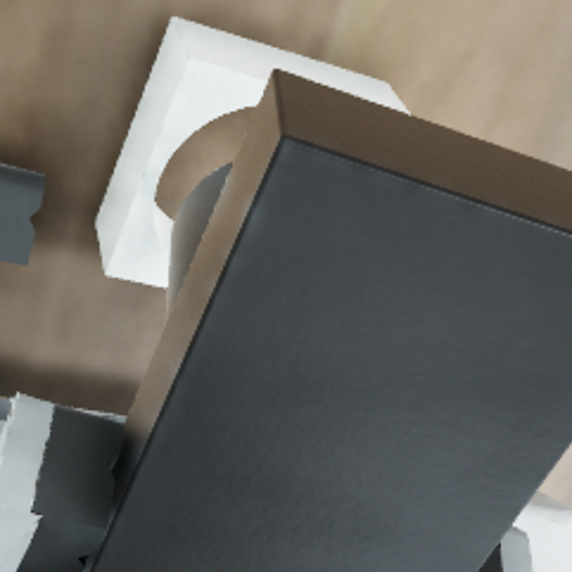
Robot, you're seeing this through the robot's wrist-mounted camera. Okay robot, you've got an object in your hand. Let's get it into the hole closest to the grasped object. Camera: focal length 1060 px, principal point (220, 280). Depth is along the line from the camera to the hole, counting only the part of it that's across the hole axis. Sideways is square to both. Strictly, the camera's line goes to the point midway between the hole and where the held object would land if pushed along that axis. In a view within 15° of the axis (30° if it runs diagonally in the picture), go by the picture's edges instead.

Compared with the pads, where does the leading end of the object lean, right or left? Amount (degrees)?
0°

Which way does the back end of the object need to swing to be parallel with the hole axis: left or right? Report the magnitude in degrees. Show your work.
Leading end at (274, 244)
50 mm back along its center line: (293, 441)
If it were straight, that would be at (359, 448)
The difference has a component of 57.7 px left
At about 7.48 px/mm, that's 57.7 / 7.48 = 7.7 mm
Its back end leans asin(7.7 / 50) = 9° that way, so its leading end points right
=> 9° right

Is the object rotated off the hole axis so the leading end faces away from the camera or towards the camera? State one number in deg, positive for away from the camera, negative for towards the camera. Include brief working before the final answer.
Leading end at (274, 244)
50 mm back along its center line: (293, 441)
If it were straight, that would be at (359, 448)
The difference has a component of 26.1 px towards the camera
At about 5.15 px/mm, that's 26.1 / 5.15 = 5.1 mm
Its back end leans asin(5.1 / 50) = 6° that way, so its leading end points away from the camera
=> 6

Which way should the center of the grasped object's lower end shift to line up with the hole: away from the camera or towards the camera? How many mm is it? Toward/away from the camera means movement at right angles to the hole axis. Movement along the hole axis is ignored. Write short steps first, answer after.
Leading end at (274, 244), hole at (259, 201)
Gap along the axis ≈ 22.1 mm
Pushed straight in, it lands at (248, 180)
Its miss has a component of 24.3 px towards the camera
Scale that way ≈ 4.4 px/mm
Offset = 24.3 / 4.4 = 5.5 mm
=> 5.5 mm away

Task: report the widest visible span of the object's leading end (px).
209

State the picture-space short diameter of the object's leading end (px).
177

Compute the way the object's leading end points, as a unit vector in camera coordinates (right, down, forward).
[-0.01, -0.55, 0.83]

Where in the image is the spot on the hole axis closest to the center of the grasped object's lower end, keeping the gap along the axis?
(287, 267)
